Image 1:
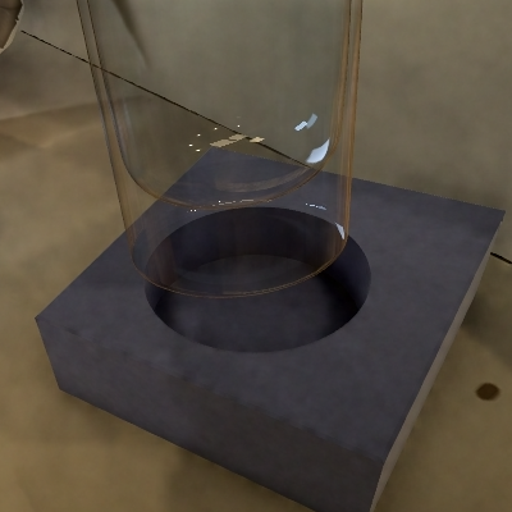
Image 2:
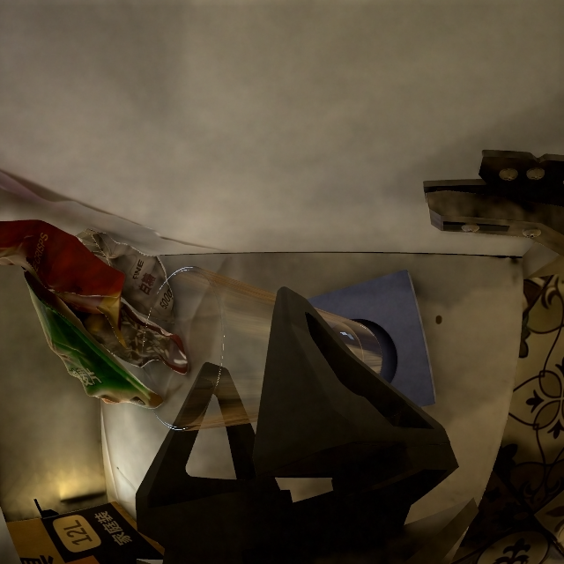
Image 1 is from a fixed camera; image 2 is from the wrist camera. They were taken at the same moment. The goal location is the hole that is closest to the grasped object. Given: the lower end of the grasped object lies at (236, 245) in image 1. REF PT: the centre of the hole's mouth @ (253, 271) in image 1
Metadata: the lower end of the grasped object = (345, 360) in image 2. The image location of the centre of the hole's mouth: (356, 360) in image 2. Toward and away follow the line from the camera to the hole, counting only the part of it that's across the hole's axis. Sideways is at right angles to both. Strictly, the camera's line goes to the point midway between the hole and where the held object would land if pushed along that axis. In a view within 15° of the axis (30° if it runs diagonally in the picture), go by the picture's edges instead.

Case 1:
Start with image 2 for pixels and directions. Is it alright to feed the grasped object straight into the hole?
Not yet. Tilt the grasped object's back end 8° down in the image and 7° towards the camera, pivoting on its leading end. Move the grasped object 1.9 mm down in the image and 5.6 mm towards the camera. Then slide it straight in.
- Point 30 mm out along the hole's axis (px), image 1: (255, 166)
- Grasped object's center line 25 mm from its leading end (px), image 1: (229, 148)
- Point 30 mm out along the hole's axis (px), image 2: (341, 365)
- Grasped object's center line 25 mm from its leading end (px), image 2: (326, 360)
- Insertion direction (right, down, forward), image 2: [0.51, 0.16, 0.84]
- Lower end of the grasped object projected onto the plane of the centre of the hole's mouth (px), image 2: (348, 360)
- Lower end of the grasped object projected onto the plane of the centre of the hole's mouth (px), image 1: (236, 262)

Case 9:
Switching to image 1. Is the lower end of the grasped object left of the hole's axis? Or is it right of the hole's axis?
Left

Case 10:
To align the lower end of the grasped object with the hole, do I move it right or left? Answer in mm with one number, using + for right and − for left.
4.5
